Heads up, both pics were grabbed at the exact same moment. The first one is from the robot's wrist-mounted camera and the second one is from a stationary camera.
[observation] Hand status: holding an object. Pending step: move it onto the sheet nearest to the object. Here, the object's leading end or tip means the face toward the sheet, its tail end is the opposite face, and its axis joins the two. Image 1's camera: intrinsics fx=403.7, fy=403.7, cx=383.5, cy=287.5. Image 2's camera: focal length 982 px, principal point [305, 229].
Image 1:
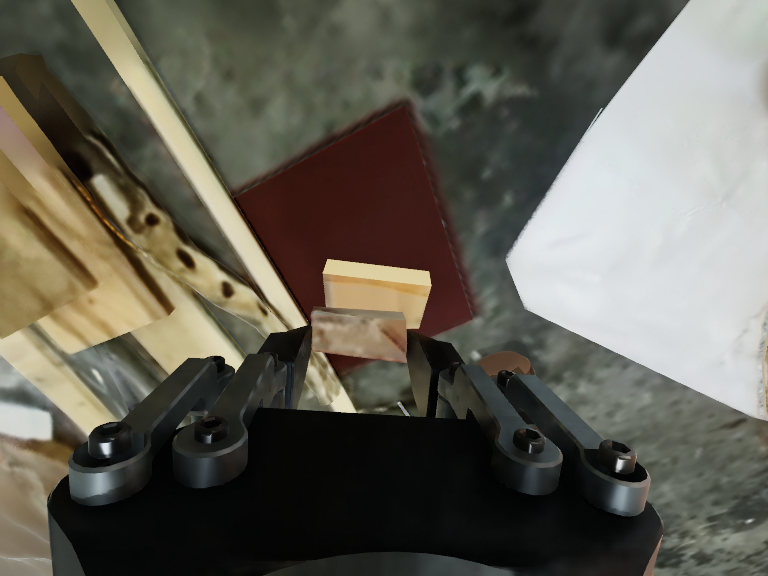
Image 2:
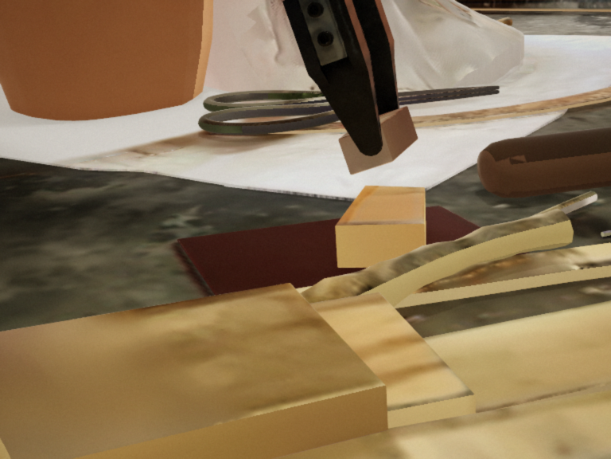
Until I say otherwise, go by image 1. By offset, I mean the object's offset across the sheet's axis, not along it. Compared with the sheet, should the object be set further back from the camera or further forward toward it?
Further forward
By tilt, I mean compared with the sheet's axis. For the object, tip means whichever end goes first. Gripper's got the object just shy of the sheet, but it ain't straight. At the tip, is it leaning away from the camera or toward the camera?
Away
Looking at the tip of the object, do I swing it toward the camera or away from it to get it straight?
Toward
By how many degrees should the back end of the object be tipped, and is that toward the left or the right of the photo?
3°, toward the left.
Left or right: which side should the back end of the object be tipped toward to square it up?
Left
